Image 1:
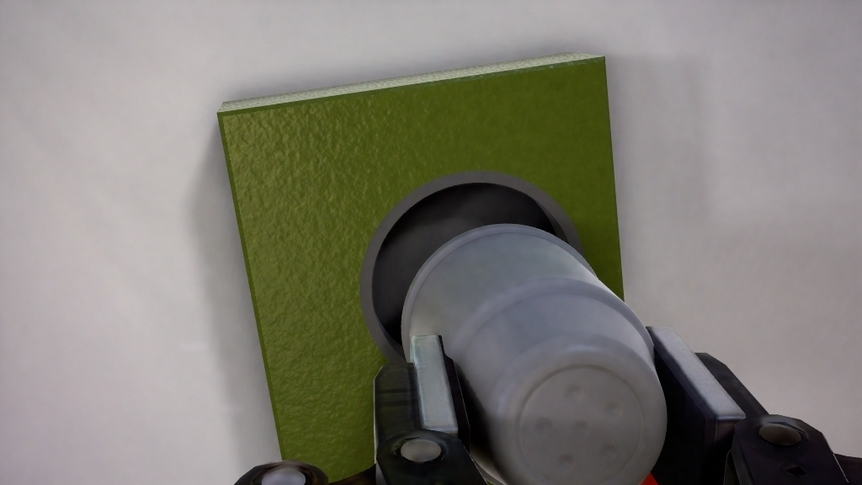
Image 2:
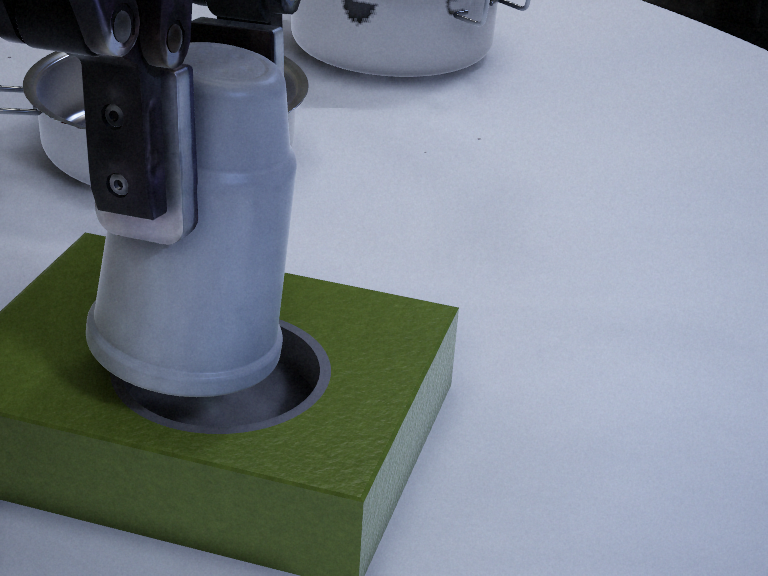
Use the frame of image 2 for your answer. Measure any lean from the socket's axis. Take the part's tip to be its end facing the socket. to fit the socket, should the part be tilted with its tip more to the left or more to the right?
right
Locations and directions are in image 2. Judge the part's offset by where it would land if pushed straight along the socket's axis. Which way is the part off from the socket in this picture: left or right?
left
